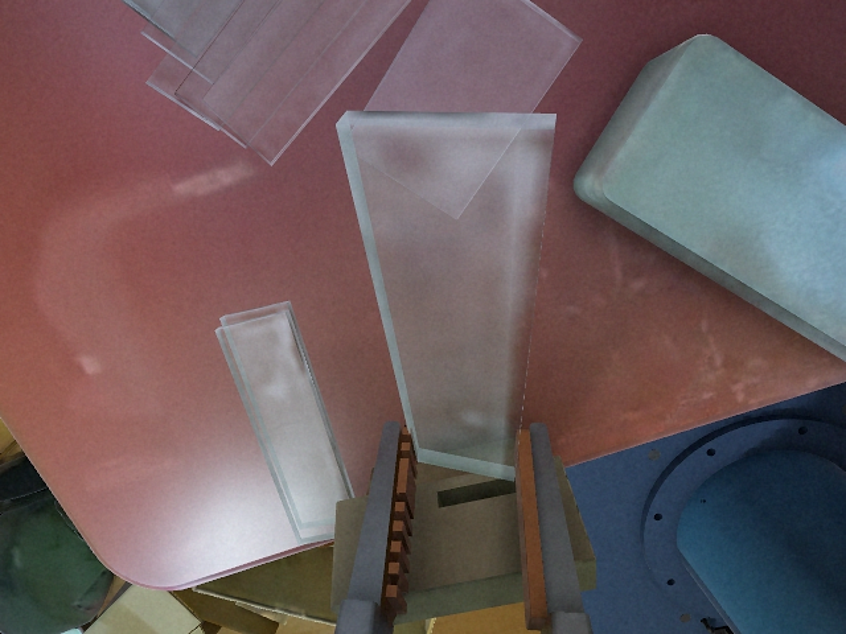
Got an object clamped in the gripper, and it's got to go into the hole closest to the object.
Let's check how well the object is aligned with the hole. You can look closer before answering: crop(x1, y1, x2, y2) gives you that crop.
crop(300, 110, 750, 560)
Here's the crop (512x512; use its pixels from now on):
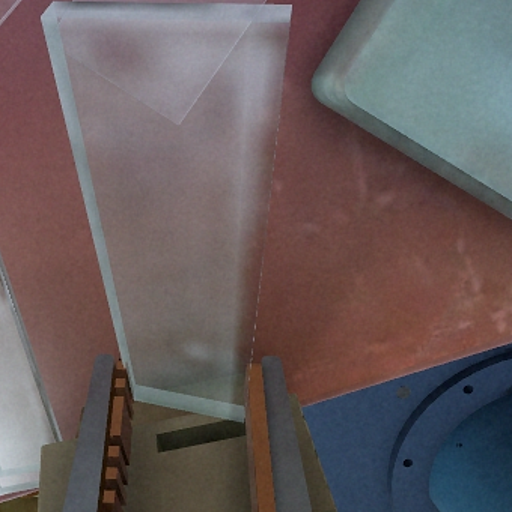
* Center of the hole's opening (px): (209, 432)
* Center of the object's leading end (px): (187, 403)
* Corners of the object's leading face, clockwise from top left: (135, 384), (246, 406), (244, 422), (131, 399)
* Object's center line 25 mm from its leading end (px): (183, 344)
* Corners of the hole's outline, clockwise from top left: (155, 434), (261, 412), (266, 431), (157, 453)
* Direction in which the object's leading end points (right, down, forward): [0.10, 0.68, 0.73]
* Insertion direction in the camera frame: [0.24, 0.72, 0.65]
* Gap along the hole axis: 15.2 mm
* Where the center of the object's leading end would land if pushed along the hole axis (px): (199, 434)
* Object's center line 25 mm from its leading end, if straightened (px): (164, 337)
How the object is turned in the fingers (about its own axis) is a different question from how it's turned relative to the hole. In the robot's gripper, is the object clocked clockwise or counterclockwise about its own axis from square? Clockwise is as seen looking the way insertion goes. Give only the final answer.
Clockwise
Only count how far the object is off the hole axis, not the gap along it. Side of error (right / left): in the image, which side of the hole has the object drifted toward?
Left
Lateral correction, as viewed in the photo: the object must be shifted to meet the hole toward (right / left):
Right
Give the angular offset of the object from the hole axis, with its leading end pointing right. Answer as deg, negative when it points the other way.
-7
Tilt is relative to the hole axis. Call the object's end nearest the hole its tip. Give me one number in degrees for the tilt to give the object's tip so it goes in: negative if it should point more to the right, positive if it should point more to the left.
-7°
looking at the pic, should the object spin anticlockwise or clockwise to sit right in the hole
anticlockwise
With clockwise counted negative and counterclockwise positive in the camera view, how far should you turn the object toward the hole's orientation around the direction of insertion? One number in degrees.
+21°
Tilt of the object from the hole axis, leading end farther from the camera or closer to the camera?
Farther
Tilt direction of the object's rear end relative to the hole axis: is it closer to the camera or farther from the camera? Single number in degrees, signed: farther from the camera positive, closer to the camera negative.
-7
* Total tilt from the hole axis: 9°
